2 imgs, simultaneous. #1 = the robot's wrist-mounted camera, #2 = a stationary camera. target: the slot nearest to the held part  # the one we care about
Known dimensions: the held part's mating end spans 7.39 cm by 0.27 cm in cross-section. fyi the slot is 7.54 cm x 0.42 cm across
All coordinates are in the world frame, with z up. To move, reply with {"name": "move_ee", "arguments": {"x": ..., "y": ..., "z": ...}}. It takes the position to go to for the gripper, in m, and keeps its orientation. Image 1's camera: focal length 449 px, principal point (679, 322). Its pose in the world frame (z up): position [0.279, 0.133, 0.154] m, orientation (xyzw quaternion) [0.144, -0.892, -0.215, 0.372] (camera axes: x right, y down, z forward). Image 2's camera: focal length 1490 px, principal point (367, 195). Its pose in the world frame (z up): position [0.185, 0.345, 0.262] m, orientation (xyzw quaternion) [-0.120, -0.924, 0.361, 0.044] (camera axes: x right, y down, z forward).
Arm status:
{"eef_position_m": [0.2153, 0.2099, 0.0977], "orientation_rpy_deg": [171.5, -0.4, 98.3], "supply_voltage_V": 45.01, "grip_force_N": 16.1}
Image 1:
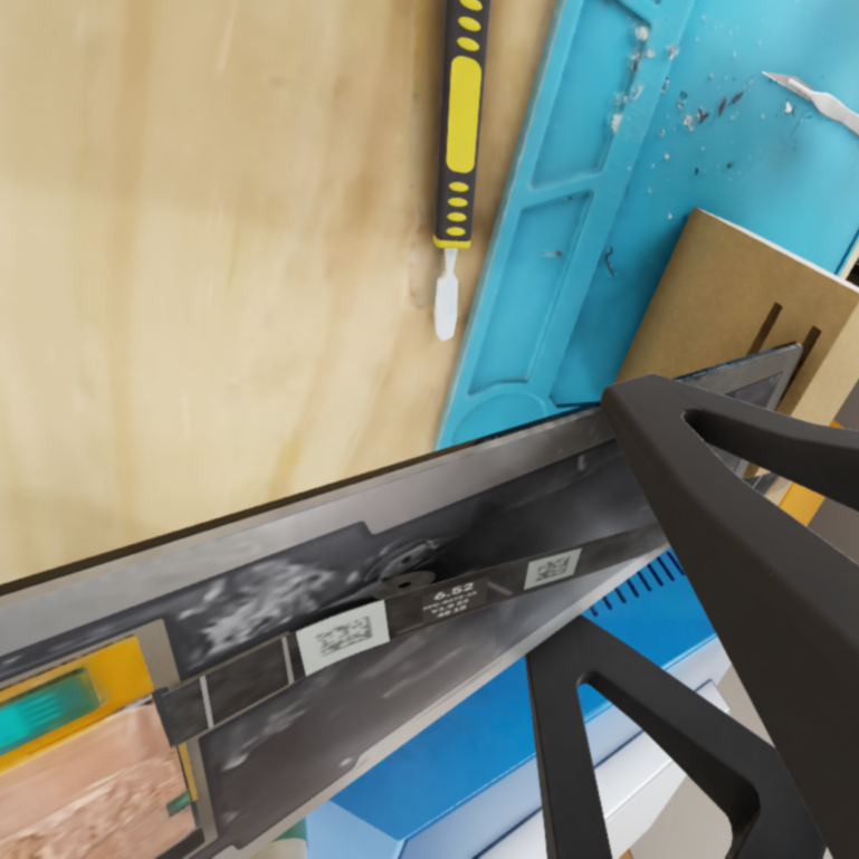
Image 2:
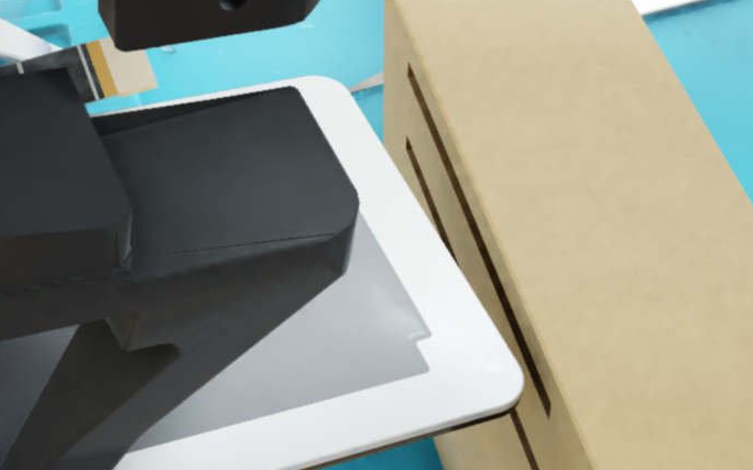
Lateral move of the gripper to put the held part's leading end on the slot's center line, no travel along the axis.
{"name": "move_ee", "arguments": {"x": 0.2153, "y": 0.2076, "z": 0.0929}}

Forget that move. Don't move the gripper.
{"name": "move_ee", "arguments": {"x": 0.2153, "y": 0.2099, "z": 0.0977}}
